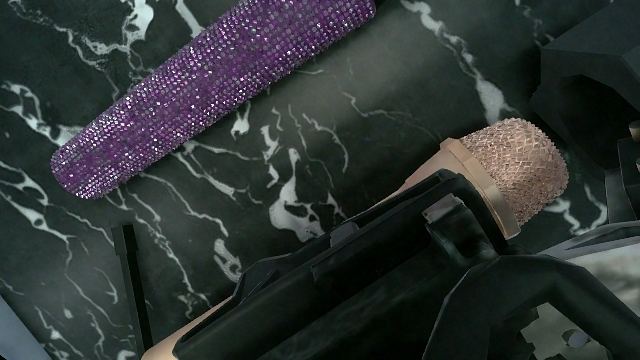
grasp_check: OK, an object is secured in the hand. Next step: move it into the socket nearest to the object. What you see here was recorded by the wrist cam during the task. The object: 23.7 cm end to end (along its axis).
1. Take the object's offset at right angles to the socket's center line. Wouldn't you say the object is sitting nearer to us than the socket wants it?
No
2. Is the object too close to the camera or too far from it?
Too far
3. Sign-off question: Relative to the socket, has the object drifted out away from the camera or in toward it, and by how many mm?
Out away from the camera, 9.2 mm
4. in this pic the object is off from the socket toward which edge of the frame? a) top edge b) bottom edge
a
